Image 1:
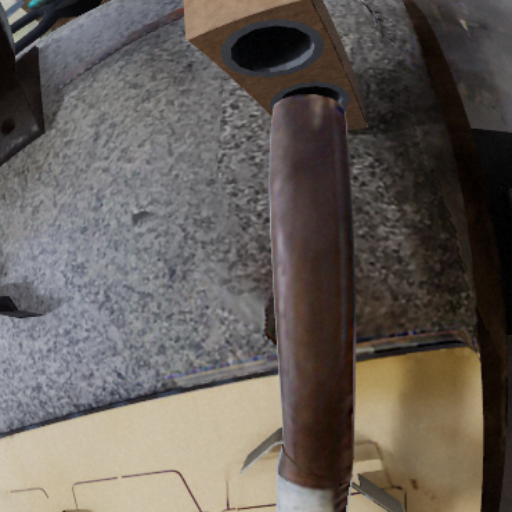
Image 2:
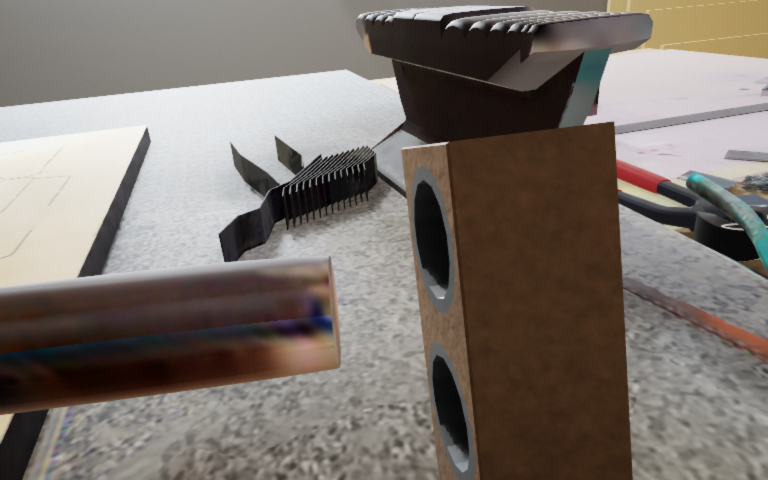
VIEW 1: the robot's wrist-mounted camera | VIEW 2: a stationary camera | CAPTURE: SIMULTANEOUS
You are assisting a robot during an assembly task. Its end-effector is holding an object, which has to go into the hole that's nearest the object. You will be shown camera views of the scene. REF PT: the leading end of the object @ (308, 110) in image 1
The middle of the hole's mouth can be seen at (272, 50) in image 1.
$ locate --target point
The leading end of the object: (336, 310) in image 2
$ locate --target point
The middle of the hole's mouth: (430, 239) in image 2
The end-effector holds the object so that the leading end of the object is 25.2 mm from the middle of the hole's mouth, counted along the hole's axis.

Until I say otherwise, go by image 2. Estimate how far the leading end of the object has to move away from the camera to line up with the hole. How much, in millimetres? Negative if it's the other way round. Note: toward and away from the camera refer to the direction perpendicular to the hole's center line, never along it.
2.9
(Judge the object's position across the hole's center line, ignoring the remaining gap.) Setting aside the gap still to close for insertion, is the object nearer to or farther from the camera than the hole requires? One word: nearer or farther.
nearer
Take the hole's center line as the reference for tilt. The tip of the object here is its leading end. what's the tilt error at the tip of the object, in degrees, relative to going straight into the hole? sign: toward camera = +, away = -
+6°
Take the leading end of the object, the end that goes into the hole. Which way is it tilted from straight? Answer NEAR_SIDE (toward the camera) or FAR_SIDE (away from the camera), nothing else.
NEAR_SIDE
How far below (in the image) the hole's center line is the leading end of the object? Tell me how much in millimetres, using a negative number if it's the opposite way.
12.9
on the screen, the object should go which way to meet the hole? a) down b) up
b
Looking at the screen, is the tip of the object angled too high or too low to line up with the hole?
Too low
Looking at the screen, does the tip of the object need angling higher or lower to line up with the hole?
Higher
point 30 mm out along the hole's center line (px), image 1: (283, 110)
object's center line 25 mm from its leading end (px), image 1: (310, 168)
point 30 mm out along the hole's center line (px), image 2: (306, 259)
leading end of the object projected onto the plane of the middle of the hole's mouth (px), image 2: (442, 292)
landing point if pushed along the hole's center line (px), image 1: (299, 62)
